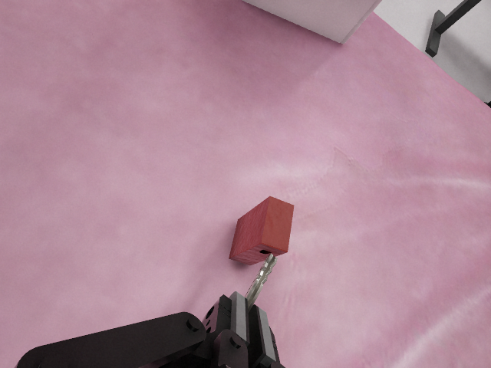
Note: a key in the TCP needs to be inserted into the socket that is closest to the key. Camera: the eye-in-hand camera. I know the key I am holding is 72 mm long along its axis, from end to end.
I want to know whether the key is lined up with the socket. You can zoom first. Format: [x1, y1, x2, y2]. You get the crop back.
[230, 230, 330, 330]
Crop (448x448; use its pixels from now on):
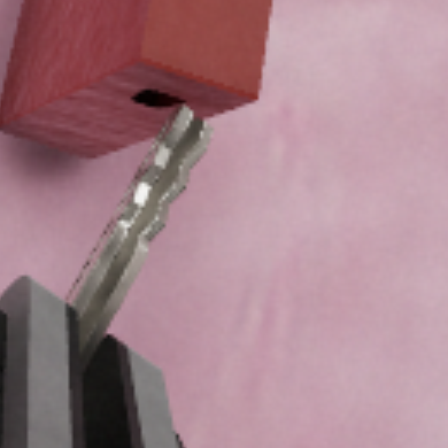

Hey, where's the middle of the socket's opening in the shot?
(155, 99)

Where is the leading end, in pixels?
(192, 113)

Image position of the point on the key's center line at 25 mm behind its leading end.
(90, 298)

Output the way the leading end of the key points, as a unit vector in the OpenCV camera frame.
[0.51, -0.76, 0.41]

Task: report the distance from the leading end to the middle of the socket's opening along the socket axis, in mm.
2.8 mm

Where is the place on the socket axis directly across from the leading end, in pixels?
(151, 120)

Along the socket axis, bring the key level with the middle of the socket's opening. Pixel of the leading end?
(196, 92)

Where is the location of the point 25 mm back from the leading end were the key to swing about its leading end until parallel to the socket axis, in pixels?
(158, 326)

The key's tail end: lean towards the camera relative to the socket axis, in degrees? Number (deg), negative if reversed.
0

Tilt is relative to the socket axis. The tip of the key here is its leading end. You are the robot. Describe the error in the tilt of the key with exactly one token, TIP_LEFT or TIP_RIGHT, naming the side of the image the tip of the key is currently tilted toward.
TIP_RIGHT

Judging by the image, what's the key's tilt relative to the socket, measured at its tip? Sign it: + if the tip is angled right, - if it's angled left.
19°

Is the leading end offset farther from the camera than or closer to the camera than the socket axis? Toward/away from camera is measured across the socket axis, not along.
closer

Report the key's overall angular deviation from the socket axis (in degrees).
19 deg
